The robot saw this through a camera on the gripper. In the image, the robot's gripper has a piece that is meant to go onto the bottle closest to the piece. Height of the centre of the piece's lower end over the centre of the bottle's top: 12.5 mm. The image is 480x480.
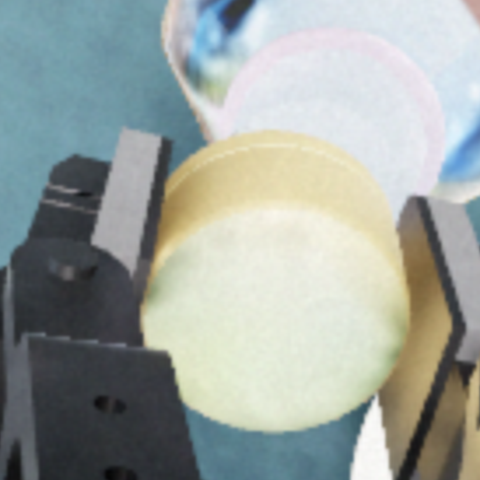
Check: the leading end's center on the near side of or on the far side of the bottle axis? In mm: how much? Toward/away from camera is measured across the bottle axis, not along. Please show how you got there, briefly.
Leading end at [271, 242], bottle at [310, 192]
Gap along the axis ≈ 12.5 mm
Pushed straight on, it lands at [289, 203]
Its miss has a component of 18.4 px to the far side
Scale that way ≈ 6.53 px/mm
Offset = 18.4 / 6.53 = 2.8 mm
Final answer: 2.8 mm to the far side
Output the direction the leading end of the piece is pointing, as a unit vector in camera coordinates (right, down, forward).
[0.02, -0.29, 0.96]
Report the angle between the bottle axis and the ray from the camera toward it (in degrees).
26
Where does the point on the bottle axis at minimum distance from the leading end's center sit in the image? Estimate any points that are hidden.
[294, 231]
